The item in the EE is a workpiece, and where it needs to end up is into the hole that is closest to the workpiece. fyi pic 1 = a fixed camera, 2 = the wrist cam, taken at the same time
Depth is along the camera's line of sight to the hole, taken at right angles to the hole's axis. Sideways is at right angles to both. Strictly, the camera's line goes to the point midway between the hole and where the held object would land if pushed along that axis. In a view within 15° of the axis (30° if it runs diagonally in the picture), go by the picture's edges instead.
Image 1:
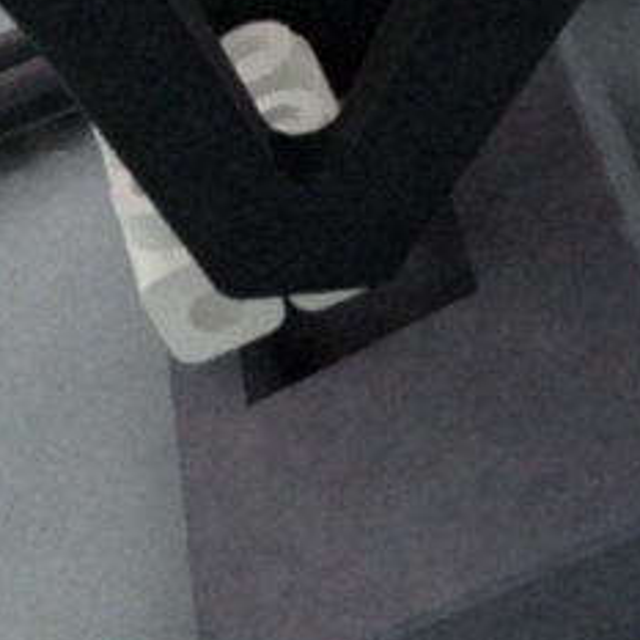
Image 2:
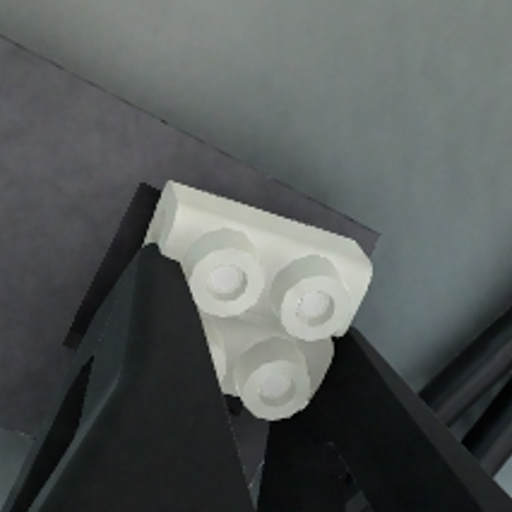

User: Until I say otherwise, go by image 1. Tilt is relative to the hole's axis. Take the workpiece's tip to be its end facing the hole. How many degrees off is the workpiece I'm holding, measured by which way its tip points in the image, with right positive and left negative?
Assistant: -13°
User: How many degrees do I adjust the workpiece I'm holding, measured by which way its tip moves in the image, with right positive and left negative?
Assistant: 13°
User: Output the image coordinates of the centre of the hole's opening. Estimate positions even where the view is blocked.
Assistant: [336, 243]
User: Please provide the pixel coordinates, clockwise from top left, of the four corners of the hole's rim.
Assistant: [217, 203], [419, 88], [477, 291], [247, 408]
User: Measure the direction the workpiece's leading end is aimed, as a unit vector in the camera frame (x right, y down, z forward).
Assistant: [0.38, 0.67, 0.64]
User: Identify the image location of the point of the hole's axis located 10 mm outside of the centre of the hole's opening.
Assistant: [274, 178]
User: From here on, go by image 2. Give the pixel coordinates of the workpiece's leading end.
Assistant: [230, 281]
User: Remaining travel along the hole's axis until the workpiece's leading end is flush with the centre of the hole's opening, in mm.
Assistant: 3.4 mm
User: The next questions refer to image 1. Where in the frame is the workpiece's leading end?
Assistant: [264, 232]
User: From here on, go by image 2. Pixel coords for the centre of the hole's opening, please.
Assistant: [192, 304]
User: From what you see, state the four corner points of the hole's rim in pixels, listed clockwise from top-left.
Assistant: [141, 180], [315, 266], [238, 417], [61, 344]
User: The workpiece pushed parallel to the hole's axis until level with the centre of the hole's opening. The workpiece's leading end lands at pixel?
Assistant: [224, 275]
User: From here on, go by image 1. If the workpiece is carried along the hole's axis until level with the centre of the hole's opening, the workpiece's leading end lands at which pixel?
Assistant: [284, 252]
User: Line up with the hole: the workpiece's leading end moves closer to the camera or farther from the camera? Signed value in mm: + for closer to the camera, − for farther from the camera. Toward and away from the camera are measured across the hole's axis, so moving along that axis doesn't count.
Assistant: 3.9
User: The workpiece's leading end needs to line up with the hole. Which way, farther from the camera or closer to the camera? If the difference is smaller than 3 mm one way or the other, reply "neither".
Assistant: closer
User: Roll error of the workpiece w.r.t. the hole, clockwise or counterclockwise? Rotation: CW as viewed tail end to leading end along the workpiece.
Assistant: counterclockwise
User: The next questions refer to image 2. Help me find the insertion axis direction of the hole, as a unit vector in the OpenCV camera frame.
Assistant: [-0.26, -0.23, 0.94]
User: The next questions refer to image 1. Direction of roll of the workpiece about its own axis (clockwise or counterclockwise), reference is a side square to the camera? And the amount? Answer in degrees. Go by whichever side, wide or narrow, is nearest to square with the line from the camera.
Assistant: 5° clockwise
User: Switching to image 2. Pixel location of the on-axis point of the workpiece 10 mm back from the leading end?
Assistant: [245, 319]
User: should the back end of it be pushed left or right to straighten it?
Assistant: right
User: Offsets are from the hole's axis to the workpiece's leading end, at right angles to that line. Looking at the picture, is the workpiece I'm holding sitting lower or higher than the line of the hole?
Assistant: higher
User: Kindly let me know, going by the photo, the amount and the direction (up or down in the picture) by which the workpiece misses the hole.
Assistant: Up, 3.5 mm
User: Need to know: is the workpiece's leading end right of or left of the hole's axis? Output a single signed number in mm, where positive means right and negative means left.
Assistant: 4.2
